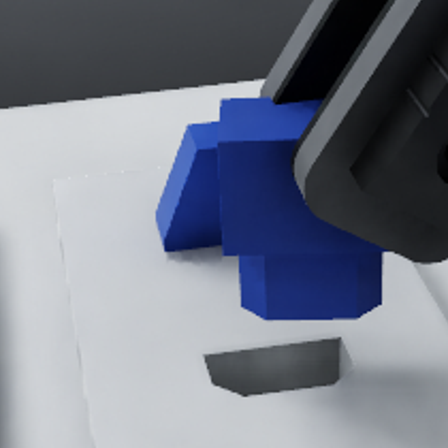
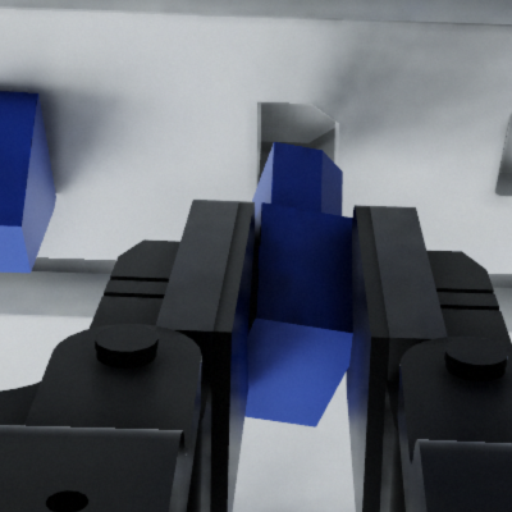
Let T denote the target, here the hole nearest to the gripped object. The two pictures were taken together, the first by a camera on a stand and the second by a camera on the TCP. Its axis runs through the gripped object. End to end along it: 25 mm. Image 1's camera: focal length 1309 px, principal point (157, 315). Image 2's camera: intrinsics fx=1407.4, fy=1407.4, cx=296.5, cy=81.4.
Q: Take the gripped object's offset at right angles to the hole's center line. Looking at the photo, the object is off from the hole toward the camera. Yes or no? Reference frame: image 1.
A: No
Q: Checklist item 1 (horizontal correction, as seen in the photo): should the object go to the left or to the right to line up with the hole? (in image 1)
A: Left
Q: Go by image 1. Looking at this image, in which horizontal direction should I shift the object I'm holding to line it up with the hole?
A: To the left.
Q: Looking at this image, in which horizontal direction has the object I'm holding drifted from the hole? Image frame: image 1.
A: To the right.
